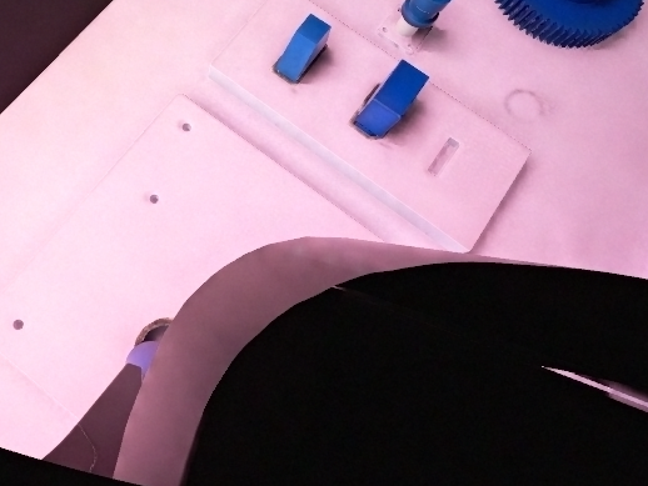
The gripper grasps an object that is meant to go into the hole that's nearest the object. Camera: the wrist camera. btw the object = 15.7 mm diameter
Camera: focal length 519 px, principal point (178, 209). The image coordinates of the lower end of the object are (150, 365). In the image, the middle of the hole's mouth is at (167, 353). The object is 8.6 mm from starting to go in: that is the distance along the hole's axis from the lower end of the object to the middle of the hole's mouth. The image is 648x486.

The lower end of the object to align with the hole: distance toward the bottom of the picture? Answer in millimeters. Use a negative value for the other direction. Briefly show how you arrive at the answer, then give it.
Leading end at (150, 365), hole at (167, 353)
Gap along the axis ≈ 8.6 mm
Pushed straight in, it lands at (150, 365)
Its miss has a component of 12.2 px toward the bottom of the picture
Scale that way ≈ 3.21 px/mm
Offset = 12.2 / 3.21 = 3.8 mm
=> -3.8
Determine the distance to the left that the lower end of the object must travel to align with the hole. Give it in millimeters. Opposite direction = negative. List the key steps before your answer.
Leading end at (150, 365), hole at (167, 353)
Gap along the axis ≈ 8.6 mm
Pushed straight in, it lands at (150, 365)
Its miss has a component of 17.4 px to the left
Scale that way ≈ 3.09 px/mm
Offset = 17.4 / 3.09 = 5.6 mm
=> -5.6
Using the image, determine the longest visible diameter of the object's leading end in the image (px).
52
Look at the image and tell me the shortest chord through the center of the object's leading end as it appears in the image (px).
49
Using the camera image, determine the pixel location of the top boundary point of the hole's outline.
(168, 323)
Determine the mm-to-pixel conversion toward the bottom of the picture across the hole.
3.2
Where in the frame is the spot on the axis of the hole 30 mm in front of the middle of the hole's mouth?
(171, 352)
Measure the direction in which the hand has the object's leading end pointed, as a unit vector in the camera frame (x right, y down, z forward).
[-0.13, -0.02, 0.99]
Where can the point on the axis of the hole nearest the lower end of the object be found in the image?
(168, 353)
